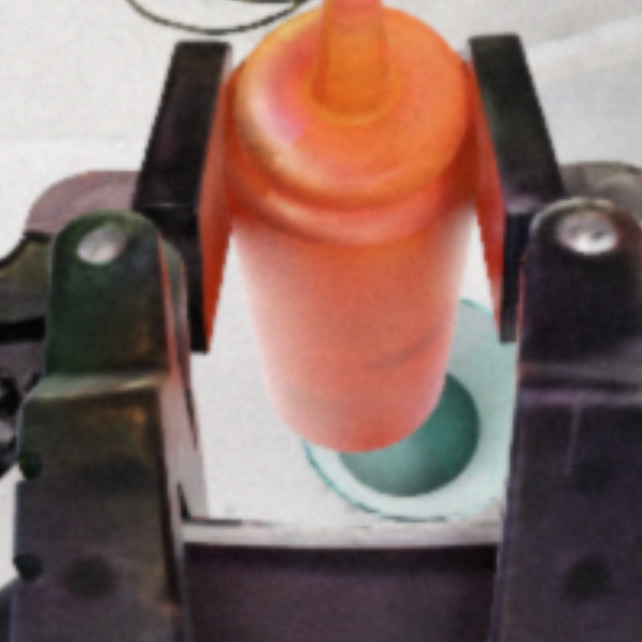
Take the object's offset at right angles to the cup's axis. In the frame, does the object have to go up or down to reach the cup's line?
It has to go down in the frame.
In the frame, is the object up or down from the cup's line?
It's up from the line in the frame.
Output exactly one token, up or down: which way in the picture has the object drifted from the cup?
up
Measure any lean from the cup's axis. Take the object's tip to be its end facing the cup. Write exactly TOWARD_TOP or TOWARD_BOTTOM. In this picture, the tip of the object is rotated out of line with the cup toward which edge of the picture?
TOWARD_BOTTOM
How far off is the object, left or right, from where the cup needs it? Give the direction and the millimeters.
13.2 mm left
